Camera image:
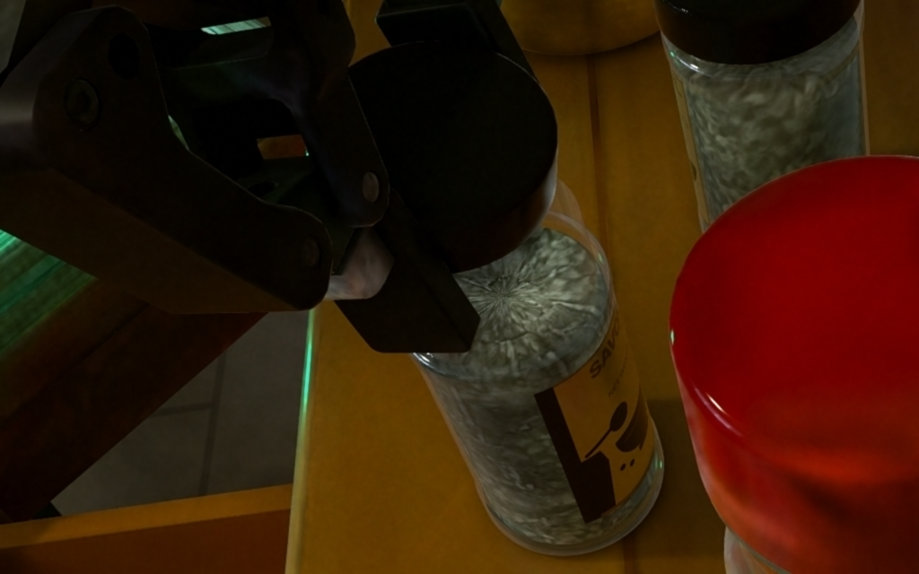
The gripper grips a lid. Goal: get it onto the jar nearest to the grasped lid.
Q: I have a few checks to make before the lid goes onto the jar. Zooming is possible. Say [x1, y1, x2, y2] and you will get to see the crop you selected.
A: [230, 0, 750, 520]
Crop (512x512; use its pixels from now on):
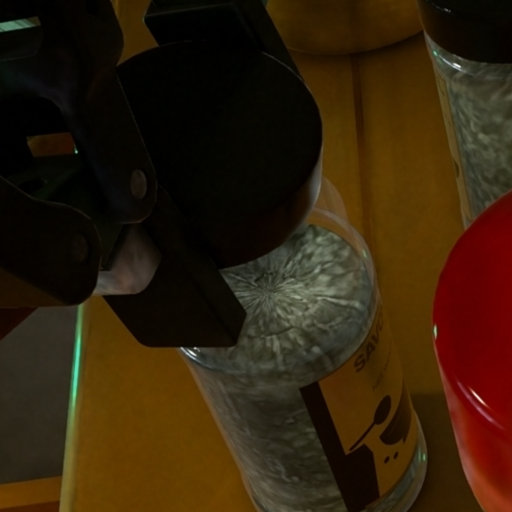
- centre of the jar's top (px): (264,281)
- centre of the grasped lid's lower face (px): (201,173)
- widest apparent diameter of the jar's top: 218 px
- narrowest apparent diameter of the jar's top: 163 px
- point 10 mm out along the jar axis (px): (252,249)
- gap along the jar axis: 31.3 mm
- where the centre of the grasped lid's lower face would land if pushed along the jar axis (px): (243,277)
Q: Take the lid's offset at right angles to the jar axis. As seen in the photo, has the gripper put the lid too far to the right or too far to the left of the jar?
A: It has put it too far to the left.
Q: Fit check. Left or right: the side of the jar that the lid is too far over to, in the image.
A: Left
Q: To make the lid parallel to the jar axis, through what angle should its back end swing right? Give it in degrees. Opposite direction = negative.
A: -12
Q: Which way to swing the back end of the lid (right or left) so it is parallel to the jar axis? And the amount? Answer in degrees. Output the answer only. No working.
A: 12° left
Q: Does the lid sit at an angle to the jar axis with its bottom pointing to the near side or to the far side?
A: far side
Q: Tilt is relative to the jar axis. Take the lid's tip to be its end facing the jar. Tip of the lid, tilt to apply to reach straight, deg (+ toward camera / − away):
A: 9°
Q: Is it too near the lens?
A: No
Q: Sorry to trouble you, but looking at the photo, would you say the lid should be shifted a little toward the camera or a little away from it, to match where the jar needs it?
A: toward
